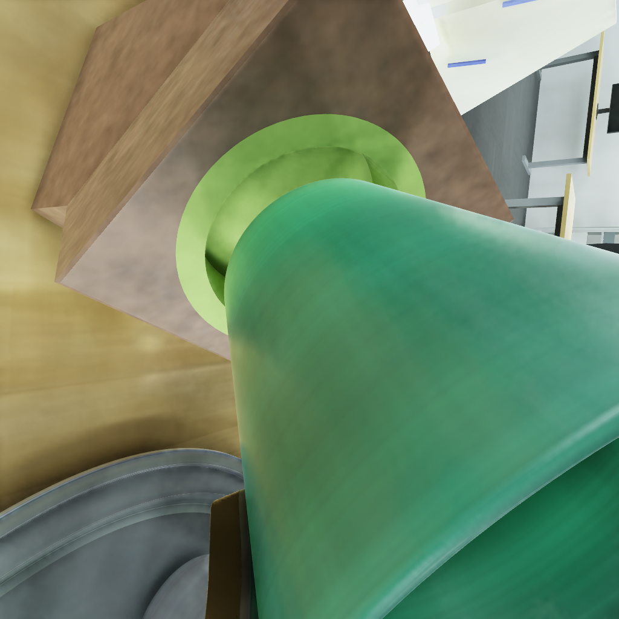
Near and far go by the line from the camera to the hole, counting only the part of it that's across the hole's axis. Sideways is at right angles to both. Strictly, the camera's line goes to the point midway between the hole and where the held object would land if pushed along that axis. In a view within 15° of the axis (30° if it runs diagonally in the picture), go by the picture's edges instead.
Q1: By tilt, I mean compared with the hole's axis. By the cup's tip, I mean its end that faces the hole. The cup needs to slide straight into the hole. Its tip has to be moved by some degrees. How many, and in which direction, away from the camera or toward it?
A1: 8 degrees, toward the camera.
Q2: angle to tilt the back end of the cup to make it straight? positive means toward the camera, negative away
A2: -8°
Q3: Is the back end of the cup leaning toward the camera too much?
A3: Yes
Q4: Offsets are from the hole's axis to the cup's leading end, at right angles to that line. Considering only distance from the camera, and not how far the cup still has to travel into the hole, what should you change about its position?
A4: Move it farther from the camera
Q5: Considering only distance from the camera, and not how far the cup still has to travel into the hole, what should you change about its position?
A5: Move it farther from the camera
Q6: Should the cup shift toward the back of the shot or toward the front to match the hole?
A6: Toward the back
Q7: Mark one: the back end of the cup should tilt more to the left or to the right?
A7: left
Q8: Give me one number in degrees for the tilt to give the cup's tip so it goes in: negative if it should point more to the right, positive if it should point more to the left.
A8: -4°
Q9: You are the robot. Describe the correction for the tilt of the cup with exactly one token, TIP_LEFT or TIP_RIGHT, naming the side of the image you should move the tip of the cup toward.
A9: TIP_RIGHT
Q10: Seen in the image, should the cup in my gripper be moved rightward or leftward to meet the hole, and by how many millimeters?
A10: Rightward, 0.8 mm
